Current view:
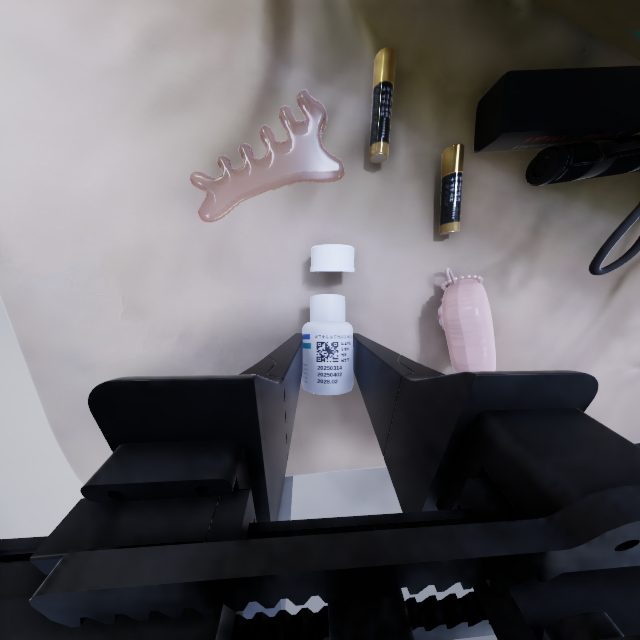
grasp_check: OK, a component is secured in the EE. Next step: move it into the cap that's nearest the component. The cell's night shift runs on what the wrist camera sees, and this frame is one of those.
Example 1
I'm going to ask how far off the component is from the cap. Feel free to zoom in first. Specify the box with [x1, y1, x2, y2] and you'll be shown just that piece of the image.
[240, 230, 430, 420]
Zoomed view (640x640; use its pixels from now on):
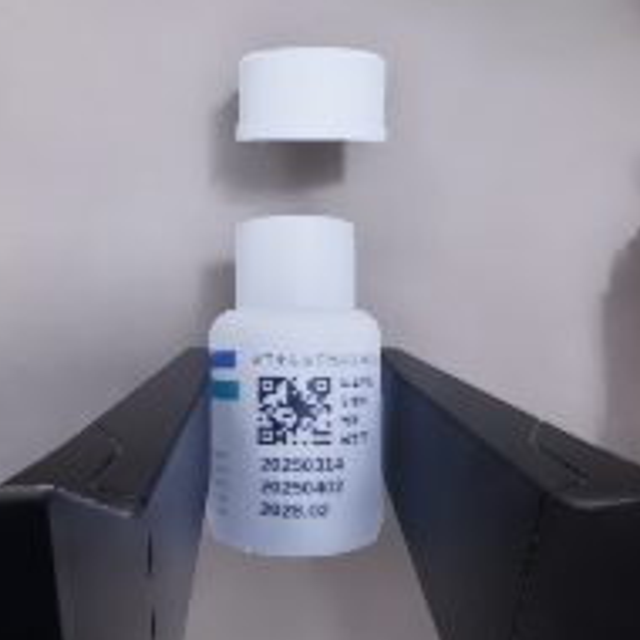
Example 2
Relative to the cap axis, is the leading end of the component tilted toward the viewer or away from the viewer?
away
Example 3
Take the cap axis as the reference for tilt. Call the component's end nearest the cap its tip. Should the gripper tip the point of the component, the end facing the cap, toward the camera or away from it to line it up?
Toward the camera
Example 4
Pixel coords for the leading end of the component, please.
[294, 228]
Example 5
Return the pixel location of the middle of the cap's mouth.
[310, 141]
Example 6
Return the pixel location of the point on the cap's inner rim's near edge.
[310, 139]
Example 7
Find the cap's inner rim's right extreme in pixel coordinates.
[373, 141]
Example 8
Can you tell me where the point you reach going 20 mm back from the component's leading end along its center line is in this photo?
[294, 352]
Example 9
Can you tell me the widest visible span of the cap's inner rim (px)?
127 px
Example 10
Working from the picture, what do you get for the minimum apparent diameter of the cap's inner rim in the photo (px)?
4 px
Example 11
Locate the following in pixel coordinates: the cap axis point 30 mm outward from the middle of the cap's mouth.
[306, 315]
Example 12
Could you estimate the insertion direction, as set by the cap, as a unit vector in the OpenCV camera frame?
[0.01, -0.98, -0.21]
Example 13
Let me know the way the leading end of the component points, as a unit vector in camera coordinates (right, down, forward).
[0.00, -1.00, 0.09]
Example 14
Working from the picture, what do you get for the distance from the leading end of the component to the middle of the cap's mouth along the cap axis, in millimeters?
13.9 mm
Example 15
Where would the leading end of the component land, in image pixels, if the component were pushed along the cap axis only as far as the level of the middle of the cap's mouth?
[296, 139]
